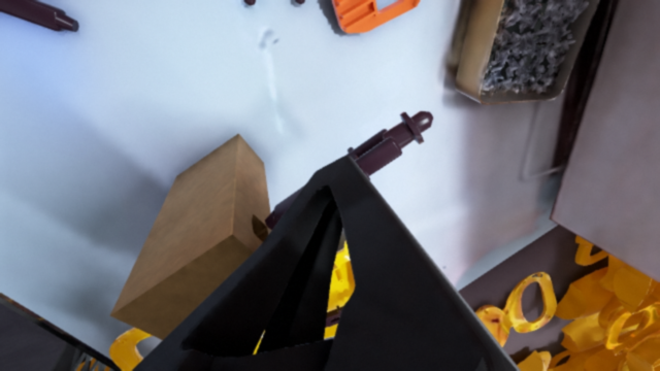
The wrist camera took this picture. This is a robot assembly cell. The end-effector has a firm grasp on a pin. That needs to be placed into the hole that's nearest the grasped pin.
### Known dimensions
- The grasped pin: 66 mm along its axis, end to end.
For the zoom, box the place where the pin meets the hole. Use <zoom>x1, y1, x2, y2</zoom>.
<zoom>200, 190, 310, 300</zoom>
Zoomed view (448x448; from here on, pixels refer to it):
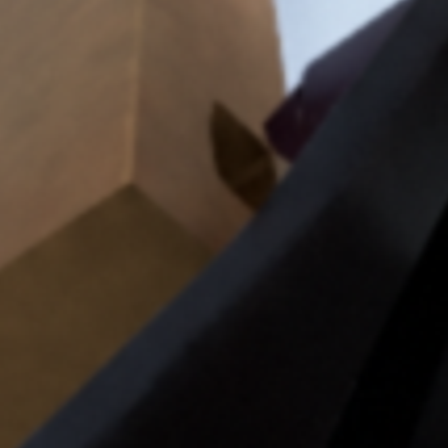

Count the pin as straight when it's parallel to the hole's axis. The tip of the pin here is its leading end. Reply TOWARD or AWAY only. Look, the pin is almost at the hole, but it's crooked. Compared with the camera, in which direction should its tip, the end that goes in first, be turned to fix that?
TOWARD

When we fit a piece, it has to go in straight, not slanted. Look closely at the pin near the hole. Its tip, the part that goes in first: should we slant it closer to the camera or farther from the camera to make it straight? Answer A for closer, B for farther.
A
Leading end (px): (285,141)
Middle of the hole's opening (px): (246,164)
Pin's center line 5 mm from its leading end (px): (327,113)
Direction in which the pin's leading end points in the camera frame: [-0.80, 0.54, 0.25]
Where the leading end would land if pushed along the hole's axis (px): (241,170)
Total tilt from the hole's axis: 11°
